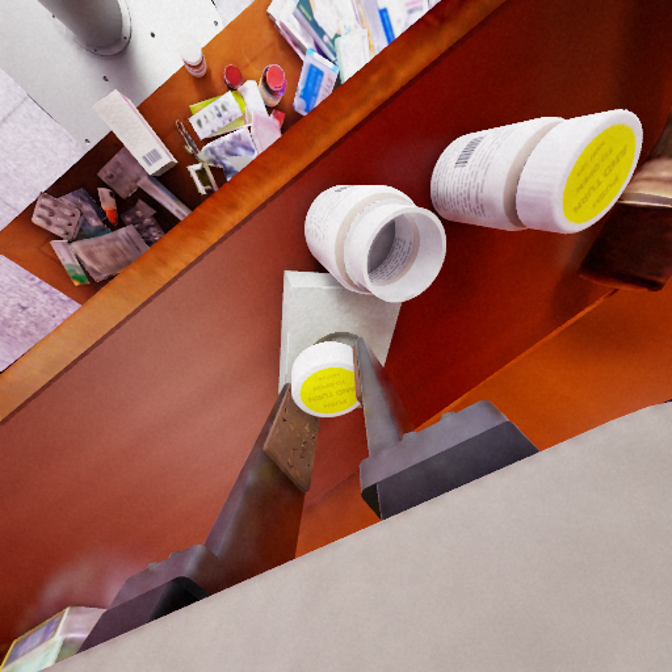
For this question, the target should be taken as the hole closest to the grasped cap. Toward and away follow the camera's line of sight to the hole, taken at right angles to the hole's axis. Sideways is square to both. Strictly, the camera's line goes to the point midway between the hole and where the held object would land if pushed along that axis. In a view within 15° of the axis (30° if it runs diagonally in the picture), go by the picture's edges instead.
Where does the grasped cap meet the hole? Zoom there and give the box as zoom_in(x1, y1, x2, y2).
zoom_in(240, 240, 430, 430)
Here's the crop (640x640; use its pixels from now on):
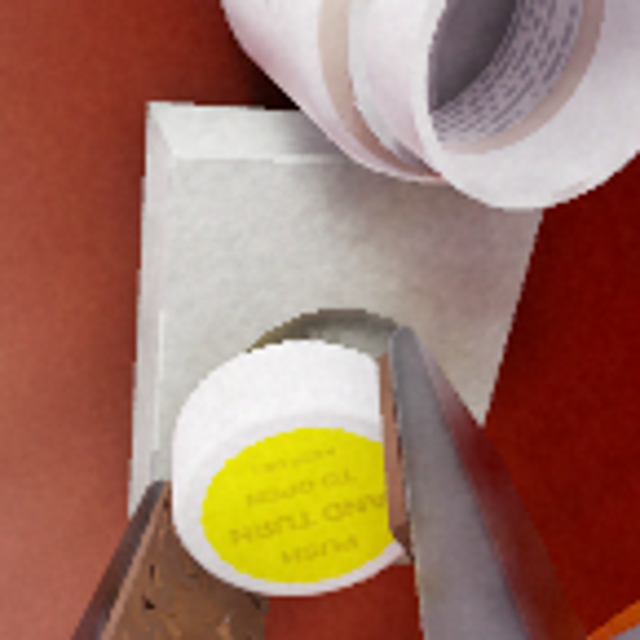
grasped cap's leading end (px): (296,442)
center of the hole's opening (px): (324,406)
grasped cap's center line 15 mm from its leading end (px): (307,510)
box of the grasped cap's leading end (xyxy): [173, 340, 413, 529]
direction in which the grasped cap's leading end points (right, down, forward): [-0.13, -0.53, 0.84]
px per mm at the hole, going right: 5.6
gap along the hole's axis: 17 mm
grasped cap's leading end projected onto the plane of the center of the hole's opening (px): (268,381)
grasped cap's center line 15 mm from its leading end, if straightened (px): (325,505)
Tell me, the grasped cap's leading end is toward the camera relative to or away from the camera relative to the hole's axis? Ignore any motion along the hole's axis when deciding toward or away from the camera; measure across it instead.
toward
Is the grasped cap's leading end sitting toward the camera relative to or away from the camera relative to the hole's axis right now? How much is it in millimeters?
toward, 11 mm
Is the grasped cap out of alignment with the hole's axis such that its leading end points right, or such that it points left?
right
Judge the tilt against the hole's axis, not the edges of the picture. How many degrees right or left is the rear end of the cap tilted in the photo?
10° left.
